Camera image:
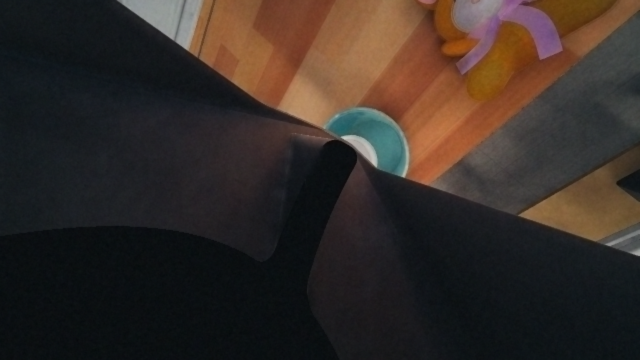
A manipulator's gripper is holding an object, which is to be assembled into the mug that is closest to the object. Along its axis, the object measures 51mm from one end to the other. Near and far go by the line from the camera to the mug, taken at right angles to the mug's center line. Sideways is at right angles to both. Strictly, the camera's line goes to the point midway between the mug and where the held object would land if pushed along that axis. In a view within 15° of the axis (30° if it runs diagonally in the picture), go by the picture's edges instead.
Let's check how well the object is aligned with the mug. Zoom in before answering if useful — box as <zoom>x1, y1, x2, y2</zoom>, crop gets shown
<zoom>250, 80, 430, 260</zoom>
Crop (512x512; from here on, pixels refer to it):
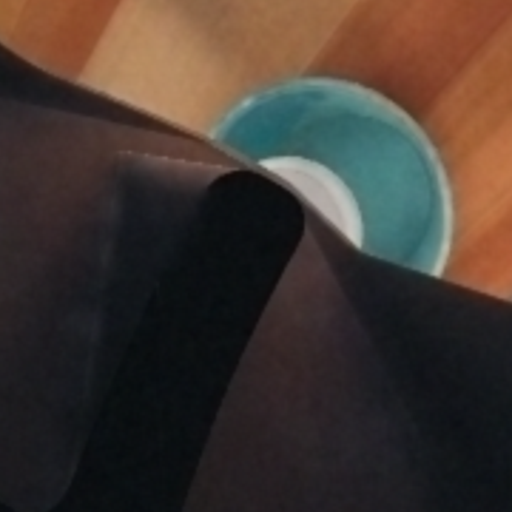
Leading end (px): (287, 232)
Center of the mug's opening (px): (304, 222)
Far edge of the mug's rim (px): (205, 273)
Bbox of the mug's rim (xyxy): [191, 87, 442, 344]
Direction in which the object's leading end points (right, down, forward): [0.42, -0.23, 0.88]
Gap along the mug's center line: 11 mm
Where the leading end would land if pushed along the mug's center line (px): (304, 223)
